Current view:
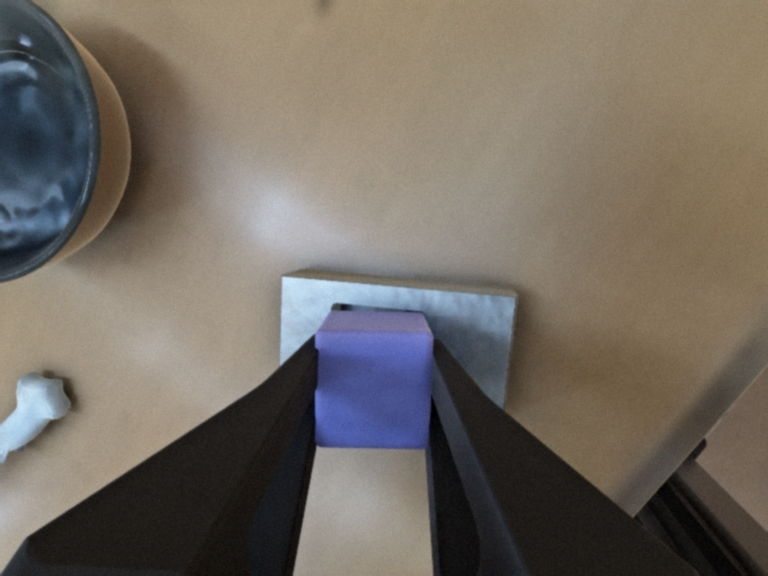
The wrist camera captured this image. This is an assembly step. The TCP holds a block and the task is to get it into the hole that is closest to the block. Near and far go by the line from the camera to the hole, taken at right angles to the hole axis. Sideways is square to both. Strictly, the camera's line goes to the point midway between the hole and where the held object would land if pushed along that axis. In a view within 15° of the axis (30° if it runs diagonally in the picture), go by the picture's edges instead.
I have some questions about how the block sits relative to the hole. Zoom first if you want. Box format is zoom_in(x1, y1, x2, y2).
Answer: zoom_in(270, 280, 470, 480)
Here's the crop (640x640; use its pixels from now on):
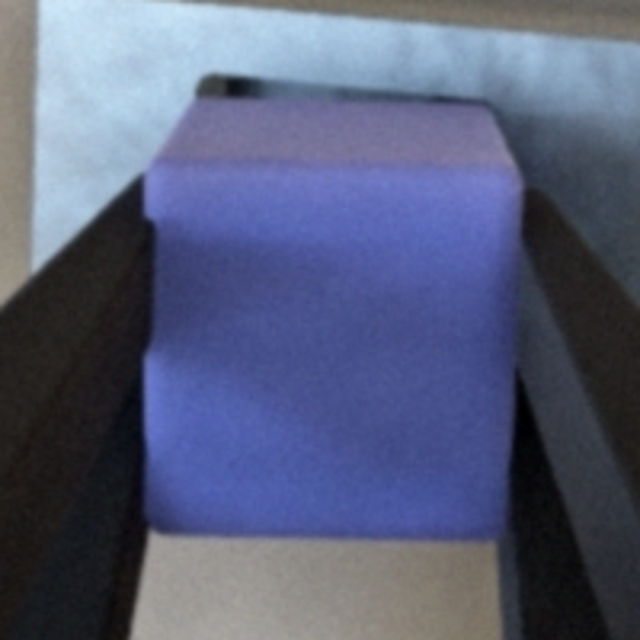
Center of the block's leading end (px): x=336, y=254
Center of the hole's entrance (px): x=337, y=246
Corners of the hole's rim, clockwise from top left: x=196, y=71, x=505, y=102, x=479, y=421, x=182, y=380
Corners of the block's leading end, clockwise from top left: x=187, y=94, x=492, y=101, x=480, y=409, x=185, y=402
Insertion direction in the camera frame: [0.17, -0.15, 0.97]
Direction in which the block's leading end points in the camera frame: [0.00, -0.14, 0.99]
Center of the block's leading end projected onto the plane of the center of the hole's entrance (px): x=342, y=244

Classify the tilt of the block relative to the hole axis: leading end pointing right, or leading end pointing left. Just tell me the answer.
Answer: Left

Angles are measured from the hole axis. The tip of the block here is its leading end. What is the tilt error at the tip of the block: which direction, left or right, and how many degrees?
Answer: Left, 8°

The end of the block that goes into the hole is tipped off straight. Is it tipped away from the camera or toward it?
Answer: away

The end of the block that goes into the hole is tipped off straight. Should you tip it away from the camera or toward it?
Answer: toward

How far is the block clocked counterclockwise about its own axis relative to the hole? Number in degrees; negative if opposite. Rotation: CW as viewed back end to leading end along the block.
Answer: +2

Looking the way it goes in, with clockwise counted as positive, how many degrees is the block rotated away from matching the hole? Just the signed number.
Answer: -2

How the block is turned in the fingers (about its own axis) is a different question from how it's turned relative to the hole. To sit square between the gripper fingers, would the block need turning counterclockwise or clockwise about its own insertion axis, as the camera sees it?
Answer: Clockwise

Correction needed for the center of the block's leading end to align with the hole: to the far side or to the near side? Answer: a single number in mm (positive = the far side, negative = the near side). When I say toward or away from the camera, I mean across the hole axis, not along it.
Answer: 0
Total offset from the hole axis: 1 mm
